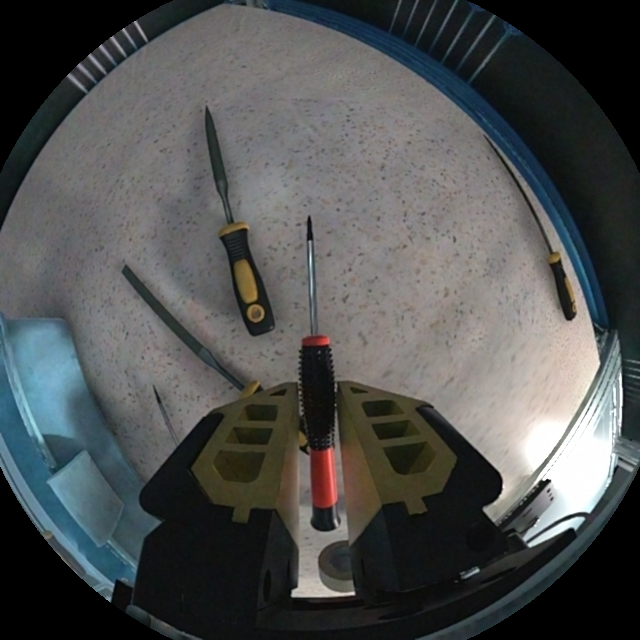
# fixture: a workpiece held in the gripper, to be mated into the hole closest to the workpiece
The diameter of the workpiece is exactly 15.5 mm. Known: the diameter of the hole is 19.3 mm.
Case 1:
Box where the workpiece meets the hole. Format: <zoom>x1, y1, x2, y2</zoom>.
<zoom>220, 440, 410, 630</zoom>
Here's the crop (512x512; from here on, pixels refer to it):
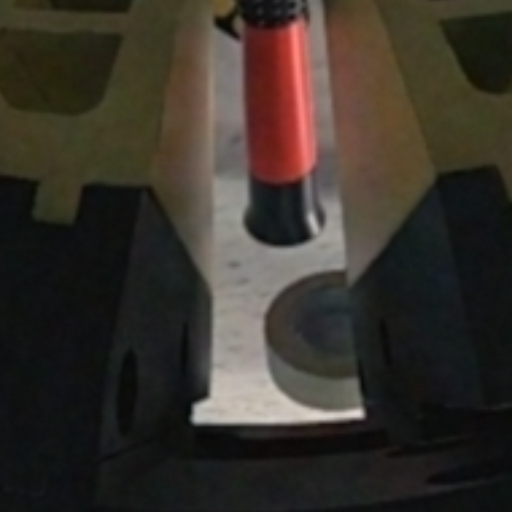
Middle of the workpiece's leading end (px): [284, 224]
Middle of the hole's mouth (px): [339, 321]
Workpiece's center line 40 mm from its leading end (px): [274, 59]
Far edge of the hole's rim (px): [337, 288]
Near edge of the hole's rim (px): [340, 356]
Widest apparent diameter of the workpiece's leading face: 84 px
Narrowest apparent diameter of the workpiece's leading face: 54 px
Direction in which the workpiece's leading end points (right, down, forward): [0.05, 1.00, -0.02]
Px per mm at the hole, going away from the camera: 3.5
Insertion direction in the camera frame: [0.04, 1.00, 0.05]
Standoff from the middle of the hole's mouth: 32.5 mm
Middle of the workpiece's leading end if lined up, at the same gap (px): [342, 240]
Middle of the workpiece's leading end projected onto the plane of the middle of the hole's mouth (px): [289, 306]
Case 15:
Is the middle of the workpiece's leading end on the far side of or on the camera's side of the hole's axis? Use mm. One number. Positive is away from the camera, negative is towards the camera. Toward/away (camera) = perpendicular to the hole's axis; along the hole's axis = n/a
4.8
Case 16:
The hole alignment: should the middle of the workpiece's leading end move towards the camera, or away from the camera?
Towards
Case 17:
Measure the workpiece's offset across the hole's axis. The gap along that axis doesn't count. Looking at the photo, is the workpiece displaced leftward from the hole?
Yes
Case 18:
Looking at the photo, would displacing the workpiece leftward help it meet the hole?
No
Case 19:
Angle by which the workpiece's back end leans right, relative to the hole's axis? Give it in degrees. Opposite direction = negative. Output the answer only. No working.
-1
